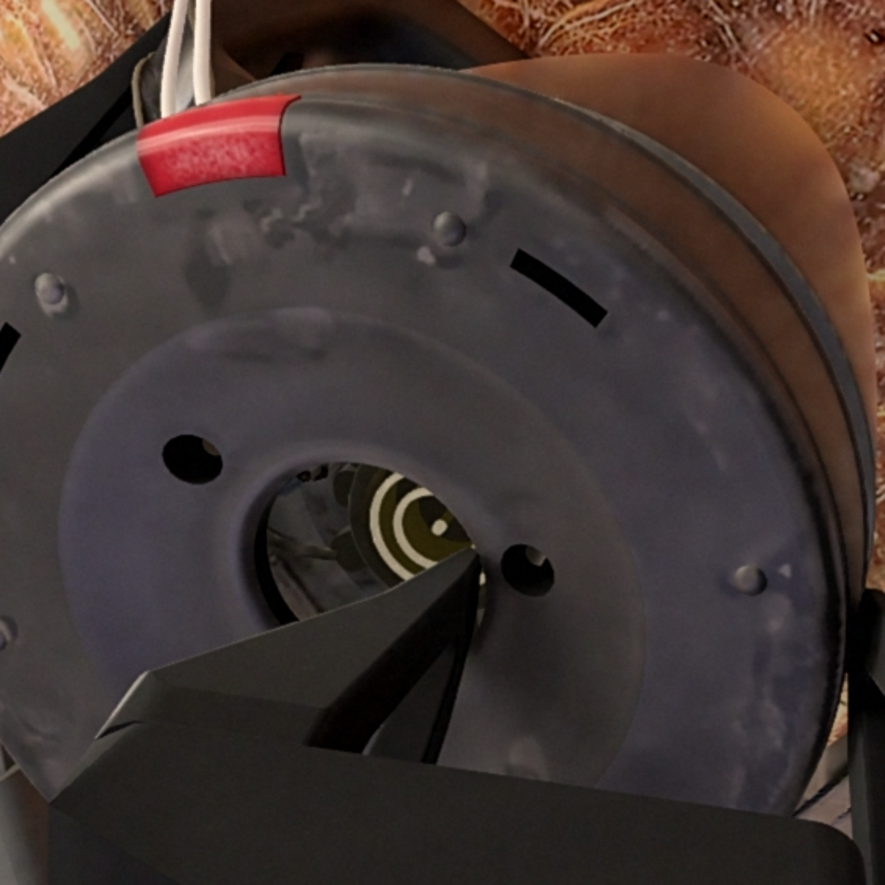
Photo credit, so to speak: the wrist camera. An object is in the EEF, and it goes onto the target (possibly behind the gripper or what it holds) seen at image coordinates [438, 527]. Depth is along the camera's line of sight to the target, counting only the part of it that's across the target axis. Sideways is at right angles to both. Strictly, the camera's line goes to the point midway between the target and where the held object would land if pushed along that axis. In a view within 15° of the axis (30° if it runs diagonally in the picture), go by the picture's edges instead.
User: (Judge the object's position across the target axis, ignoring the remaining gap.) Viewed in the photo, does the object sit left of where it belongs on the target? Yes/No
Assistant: Yes

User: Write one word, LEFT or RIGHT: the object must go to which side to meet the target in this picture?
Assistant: RIGHT

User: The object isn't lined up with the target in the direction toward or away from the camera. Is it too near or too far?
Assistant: Too near

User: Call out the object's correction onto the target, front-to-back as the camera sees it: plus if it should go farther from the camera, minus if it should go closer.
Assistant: +2.6 mm

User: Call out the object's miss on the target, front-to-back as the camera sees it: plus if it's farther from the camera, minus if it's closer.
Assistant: -2.6 mm
